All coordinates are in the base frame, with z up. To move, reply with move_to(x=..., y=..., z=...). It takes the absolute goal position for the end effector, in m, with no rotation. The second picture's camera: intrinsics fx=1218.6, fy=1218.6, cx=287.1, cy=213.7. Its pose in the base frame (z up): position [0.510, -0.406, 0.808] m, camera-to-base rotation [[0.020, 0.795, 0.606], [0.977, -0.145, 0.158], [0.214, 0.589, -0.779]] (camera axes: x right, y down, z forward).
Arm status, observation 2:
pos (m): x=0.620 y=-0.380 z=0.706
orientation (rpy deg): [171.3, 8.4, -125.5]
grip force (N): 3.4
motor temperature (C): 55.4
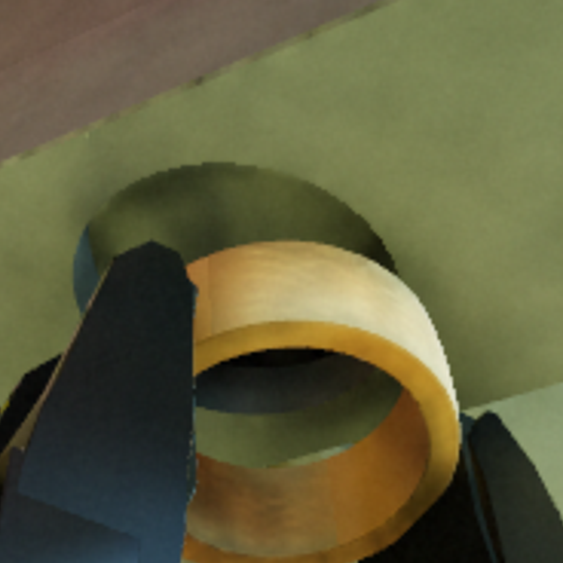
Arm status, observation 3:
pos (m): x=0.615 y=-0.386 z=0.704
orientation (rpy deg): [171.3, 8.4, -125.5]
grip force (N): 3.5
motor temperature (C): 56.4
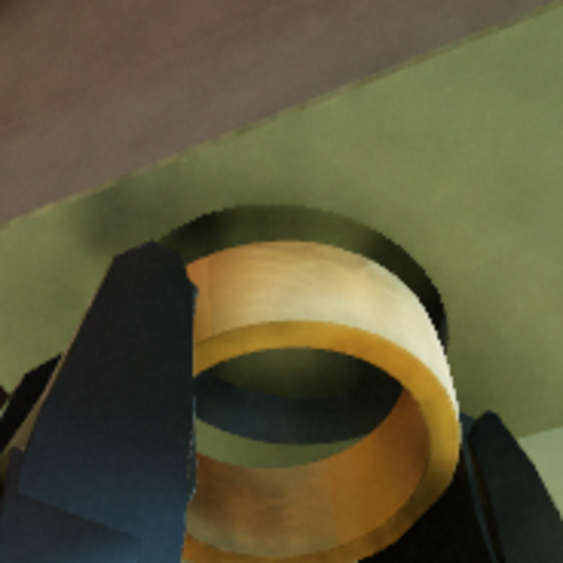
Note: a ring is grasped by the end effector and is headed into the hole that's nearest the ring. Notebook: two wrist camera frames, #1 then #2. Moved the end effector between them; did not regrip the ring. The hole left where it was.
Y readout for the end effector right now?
-0.386
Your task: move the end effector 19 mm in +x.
move_to(x=0.634, y=-0.386, z=0.704)
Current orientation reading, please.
[171.3, 8.4, -125.5]
